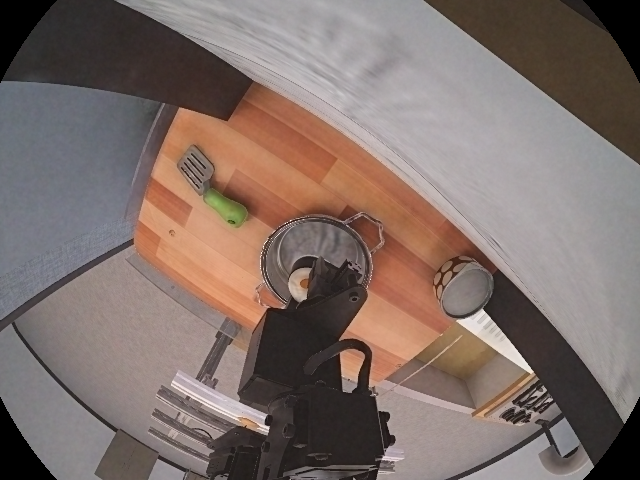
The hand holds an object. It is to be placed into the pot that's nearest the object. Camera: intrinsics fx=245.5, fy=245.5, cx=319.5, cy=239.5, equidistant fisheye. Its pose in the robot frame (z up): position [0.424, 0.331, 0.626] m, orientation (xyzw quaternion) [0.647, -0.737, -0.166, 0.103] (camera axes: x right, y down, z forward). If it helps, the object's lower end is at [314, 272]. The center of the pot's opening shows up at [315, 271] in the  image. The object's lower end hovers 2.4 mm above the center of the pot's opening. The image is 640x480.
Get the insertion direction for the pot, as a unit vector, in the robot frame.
[0.00, 0.00, -1.00]
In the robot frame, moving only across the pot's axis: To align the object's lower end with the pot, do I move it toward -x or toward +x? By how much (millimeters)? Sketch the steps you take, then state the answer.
Move to the right ≈ 0.7 mm, along [-0.29, -0.96, 0.00]
Move further from the camera ≈ -0.2 mm, along [-0.96, 0.29, 0.00]
x: 0.7 × -0.29 + -0.2 × -0.96 = 0.0 mm
Answer: 0.0 mm
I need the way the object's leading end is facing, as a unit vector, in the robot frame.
[0.01, 0.00, -1.00]
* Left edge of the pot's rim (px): [261, 261]
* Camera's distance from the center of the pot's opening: 21.2 cm
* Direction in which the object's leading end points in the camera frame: [0.07, -0.39, 0.92]
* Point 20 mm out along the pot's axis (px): [313, 283]
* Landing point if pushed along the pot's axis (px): [314, 271]
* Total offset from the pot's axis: 0.7 mm
